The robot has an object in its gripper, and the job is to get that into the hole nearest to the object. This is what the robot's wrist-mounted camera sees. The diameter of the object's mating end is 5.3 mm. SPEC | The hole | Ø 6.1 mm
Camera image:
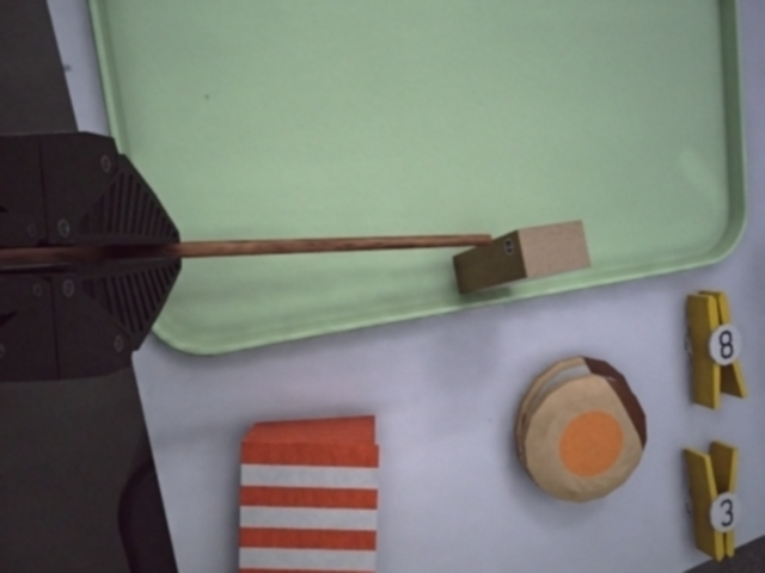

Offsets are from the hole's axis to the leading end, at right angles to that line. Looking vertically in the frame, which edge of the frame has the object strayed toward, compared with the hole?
The top edge
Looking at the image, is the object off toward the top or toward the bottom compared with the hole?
It's off toward the top of the image.
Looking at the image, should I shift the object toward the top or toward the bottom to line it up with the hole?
Shift it toward the bottom of the image.
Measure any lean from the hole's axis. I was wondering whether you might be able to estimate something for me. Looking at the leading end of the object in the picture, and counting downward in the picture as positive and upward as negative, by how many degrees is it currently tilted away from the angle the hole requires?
+6°
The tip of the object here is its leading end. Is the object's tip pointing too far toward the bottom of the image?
Yes
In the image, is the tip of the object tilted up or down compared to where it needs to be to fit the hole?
down
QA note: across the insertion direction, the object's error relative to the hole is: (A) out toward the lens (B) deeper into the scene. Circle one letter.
A
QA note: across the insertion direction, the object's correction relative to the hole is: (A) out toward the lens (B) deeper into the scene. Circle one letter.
B
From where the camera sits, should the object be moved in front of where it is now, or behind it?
behind
